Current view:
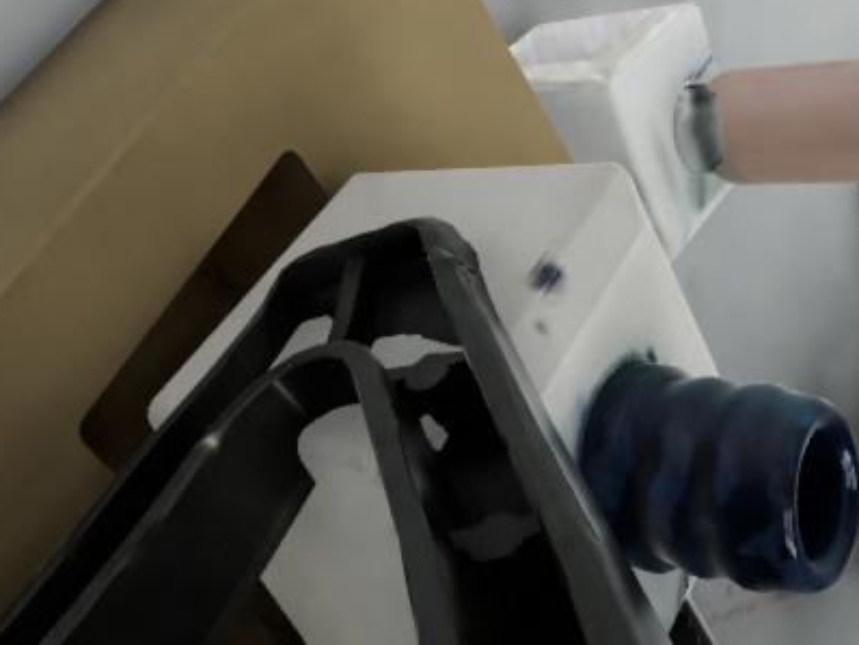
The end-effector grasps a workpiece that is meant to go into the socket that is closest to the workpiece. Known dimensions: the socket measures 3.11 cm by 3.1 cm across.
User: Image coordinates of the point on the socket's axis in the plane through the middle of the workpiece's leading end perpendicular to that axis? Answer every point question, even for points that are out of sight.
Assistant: (317, 400)
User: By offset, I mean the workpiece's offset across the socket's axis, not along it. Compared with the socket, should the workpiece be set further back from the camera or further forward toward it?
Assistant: Further forward
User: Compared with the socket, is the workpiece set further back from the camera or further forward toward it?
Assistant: Further back
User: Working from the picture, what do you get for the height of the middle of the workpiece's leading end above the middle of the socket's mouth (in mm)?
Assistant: 3.1 mm
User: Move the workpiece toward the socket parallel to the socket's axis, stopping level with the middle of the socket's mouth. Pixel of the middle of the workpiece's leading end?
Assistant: (311, 405)
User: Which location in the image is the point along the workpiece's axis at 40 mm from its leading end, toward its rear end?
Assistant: (807, 492)
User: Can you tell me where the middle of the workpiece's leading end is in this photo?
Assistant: (336, 409)
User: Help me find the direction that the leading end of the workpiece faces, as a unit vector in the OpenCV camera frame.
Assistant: [-0.68, 0.06, 0.73]
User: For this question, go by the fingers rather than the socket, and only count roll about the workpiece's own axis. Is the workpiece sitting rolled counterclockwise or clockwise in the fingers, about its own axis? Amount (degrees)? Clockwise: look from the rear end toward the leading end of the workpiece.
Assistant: Clockwise, 7°
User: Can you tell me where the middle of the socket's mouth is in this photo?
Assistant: (292, 396)
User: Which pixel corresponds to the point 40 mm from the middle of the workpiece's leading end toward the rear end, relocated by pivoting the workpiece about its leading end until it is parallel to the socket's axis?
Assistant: (809, 493)
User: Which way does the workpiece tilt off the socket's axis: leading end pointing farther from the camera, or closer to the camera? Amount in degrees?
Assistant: 0°
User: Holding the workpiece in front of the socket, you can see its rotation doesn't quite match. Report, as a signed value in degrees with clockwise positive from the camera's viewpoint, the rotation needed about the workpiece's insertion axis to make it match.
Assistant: -7 degrees
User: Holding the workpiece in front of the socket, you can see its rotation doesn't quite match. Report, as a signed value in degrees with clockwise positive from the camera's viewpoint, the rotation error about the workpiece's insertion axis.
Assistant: +7 degrees
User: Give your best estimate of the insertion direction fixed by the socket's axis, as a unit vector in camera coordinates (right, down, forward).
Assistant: [-0.68, 0.06, 0.73]
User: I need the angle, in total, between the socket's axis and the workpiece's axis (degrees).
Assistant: 0°
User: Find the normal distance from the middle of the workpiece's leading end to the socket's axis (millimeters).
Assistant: 2.5 mm
